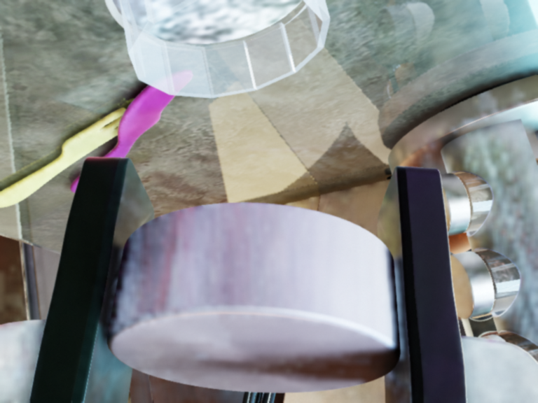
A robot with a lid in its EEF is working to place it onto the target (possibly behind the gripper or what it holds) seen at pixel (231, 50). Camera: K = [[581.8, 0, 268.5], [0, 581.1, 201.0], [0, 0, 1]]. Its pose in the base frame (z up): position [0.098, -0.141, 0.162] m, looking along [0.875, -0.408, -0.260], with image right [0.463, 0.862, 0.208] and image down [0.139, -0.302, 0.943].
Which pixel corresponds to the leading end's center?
(258, 268)

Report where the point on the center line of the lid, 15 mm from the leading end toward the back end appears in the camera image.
(253, 361)

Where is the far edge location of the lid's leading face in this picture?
(262, 313)

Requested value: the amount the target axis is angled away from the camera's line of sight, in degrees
60 degrees

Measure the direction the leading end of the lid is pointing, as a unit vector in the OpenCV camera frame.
[0.04, -0.86, 0.50]

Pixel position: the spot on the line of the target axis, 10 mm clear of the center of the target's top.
(242, 99)

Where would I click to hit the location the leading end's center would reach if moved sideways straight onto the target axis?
(278, 266)

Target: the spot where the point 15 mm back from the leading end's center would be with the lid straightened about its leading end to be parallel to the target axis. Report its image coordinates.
(278, 362)

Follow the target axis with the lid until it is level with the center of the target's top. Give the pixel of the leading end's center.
(212, 47)

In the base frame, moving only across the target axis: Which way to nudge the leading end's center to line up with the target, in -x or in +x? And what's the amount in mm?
+x, 3.5 mm

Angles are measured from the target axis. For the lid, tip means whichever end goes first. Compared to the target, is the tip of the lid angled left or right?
Right.

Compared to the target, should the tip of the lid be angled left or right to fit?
Left.

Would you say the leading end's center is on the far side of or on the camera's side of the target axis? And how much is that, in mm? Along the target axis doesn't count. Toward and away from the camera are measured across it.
Camera's side, 2.2 mm

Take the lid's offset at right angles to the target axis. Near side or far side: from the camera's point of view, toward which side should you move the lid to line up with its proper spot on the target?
Far side

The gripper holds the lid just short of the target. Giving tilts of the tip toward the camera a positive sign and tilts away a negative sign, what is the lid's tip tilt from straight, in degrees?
-16°

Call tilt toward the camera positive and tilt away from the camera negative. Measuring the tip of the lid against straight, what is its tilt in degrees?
-16°

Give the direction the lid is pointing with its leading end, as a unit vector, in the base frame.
[0.34, 0.09, -0.94]

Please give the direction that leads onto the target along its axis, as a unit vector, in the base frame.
[0.00, 0.00, -1.00]

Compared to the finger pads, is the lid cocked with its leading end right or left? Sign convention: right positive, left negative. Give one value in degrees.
0

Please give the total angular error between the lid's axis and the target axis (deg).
21 degrees
